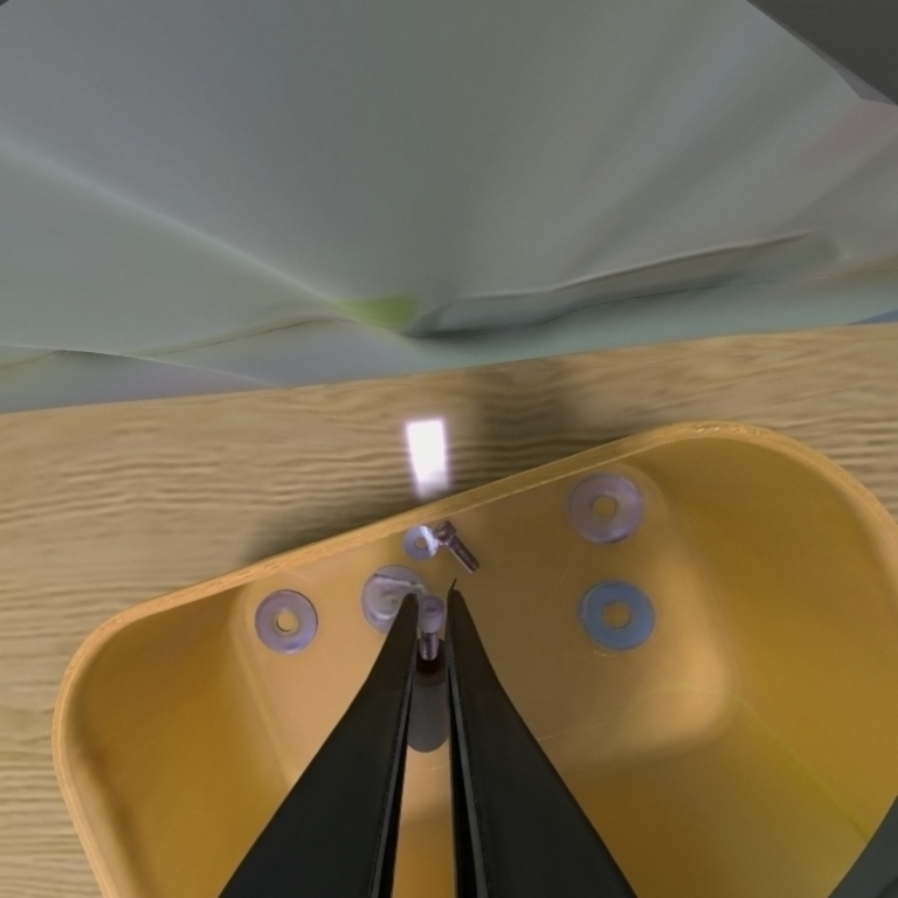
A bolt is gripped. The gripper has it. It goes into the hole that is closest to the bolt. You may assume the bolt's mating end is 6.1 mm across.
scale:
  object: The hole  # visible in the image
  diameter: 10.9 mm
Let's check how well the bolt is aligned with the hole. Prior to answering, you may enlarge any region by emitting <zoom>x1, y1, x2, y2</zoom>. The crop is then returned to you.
<zoom>360, 580, 480, 700</zoom>
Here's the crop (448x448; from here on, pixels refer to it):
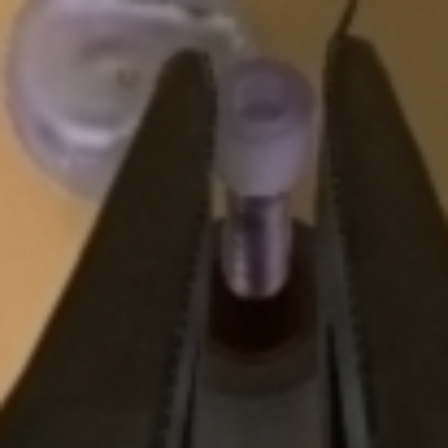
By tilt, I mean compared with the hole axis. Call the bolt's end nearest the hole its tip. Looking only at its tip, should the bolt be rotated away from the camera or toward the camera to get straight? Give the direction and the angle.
Toward the camera, 7.6°
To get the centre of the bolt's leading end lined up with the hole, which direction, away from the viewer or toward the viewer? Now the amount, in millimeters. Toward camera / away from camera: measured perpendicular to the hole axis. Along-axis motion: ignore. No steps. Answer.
0.0 mm
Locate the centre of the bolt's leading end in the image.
(255, 268)
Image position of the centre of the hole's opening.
(253, 296)
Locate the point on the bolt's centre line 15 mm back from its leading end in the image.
(260, 157)
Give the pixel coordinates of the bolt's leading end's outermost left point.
(223, 268)
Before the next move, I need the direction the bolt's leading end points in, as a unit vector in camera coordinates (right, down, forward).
[-0.05, 0.93, 0.36]
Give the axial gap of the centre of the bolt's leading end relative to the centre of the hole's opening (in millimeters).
3.4
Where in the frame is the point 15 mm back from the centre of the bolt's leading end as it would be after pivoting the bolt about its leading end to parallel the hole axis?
(260, 138)
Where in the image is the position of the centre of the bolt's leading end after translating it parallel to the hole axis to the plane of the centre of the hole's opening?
(254, 296)
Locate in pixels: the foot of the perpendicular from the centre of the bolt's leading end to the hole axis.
(254, 267)
